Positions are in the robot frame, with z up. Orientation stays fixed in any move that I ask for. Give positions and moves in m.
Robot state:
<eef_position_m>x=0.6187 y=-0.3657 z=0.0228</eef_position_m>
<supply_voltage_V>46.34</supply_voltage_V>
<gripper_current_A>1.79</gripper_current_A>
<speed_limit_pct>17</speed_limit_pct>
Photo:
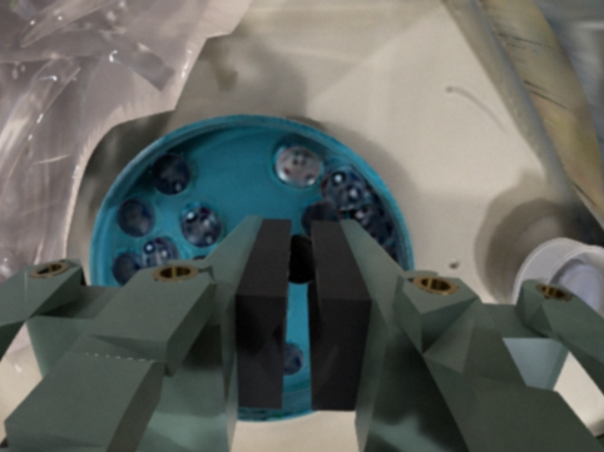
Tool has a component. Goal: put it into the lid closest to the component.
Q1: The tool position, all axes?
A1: x=0.6187 y=-0.3657 z=0.0228
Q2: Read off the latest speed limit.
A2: 17%
